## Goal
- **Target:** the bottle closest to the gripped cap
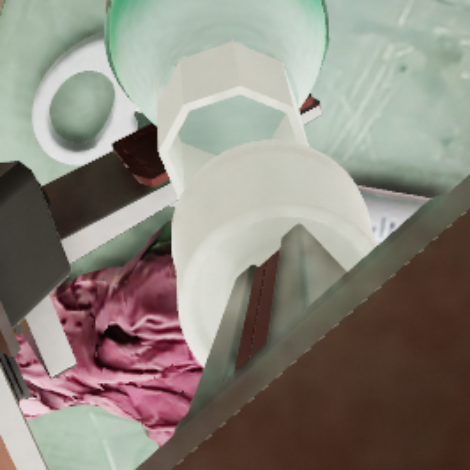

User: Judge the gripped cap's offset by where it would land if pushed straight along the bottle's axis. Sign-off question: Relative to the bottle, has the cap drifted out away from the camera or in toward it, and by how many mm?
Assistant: Out away from the camera, 5.4 mm
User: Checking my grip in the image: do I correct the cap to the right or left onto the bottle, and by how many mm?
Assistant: Left, 3.5 mm
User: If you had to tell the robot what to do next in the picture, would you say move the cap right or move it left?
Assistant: I'd say move it left.
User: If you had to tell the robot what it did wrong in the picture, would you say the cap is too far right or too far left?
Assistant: I'd say it's too far right.
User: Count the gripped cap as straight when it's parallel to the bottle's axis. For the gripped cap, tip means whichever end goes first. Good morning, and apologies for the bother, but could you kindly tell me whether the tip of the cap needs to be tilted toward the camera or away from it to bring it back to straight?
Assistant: Toward
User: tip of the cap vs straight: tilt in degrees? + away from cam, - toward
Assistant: +13°
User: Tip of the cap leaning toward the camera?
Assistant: No
